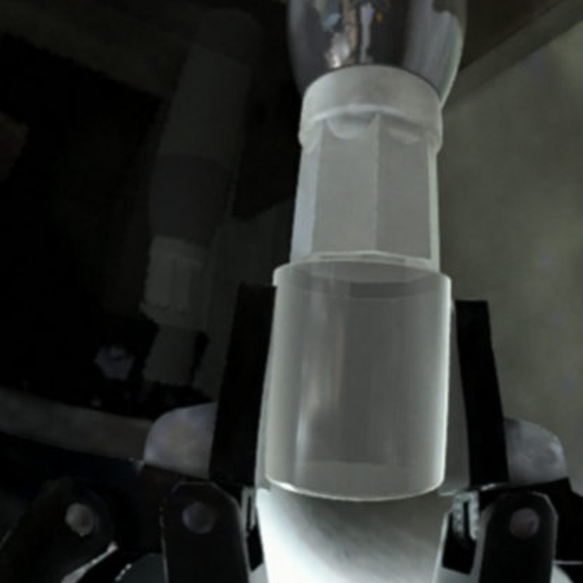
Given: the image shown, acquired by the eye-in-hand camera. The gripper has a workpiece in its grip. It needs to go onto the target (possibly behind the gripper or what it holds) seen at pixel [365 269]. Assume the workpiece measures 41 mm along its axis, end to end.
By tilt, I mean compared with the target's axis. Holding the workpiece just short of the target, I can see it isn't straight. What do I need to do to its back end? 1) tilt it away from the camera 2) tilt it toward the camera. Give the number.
1

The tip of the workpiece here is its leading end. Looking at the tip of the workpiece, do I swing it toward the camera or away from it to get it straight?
Toward

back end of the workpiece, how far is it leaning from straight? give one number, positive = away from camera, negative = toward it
-2°

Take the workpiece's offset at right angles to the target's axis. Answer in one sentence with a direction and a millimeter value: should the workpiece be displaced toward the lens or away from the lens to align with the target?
It should be displaced 2.9 mm toward the lens.
